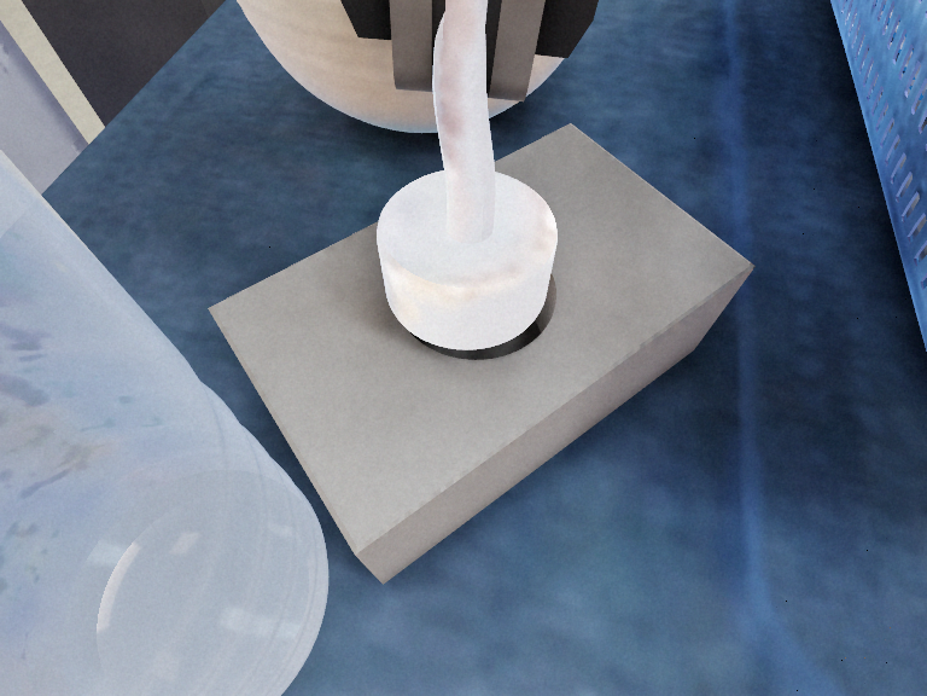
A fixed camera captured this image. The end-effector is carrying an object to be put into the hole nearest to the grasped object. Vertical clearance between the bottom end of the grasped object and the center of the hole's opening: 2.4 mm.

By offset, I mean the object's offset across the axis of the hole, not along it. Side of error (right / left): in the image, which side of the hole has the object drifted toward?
Left
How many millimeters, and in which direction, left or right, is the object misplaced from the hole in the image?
1.9 mm, left
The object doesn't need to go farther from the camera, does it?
Yes, it does.
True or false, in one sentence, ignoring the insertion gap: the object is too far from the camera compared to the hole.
False, it is not too far from the camera.
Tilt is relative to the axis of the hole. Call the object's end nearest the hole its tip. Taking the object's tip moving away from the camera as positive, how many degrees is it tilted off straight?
-4°
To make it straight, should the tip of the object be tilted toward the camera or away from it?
The tip should be tilted 4° away from the camera.
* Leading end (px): (466, 288)
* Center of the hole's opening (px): (475, 289)
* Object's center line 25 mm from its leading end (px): (468, 183)
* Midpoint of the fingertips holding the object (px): (466, 11)
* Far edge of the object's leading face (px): (467, 233)
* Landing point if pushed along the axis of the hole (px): (465, 296)
